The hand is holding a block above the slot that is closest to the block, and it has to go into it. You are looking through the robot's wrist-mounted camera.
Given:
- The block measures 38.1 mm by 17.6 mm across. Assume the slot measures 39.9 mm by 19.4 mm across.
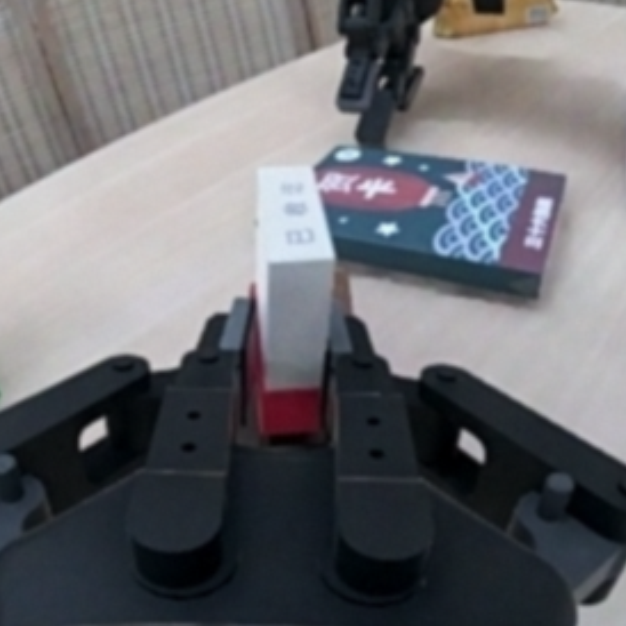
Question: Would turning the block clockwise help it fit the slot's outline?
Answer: Yes.
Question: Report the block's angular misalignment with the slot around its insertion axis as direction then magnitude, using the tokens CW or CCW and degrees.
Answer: CCW 6
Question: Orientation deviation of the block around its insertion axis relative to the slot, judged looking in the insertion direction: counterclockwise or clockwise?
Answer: counterclockwise
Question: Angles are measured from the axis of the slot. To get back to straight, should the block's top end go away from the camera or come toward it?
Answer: Away
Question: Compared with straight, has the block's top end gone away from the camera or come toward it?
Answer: Toward
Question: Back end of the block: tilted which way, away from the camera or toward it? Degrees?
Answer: Toward the camera, 10°
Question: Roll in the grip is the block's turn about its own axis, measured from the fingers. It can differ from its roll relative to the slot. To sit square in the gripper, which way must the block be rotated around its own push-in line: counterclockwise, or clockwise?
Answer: It must be rotated clockwise, by 7 degrees.
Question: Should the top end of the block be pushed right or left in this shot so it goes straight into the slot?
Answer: Left.
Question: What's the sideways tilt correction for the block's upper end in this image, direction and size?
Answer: Left, 10°
